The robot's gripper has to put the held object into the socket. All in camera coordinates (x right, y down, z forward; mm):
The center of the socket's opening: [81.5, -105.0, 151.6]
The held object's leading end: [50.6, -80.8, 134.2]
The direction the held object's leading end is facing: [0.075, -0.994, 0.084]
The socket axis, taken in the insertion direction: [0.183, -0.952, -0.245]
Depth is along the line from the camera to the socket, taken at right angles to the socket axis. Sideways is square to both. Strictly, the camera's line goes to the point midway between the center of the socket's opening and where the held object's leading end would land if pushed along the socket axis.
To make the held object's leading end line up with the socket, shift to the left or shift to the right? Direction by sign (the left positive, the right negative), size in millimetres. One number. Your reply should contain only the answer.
-18.1
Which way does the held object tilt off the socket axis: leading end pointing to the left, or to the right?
left
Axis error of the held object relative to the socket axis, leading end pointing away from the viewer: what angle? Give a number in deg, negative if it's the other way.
17
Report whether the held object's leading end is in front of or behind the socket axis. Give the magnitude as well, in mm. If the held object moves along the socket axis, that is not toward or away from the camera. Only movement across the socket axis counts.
in front, 30.3 mm
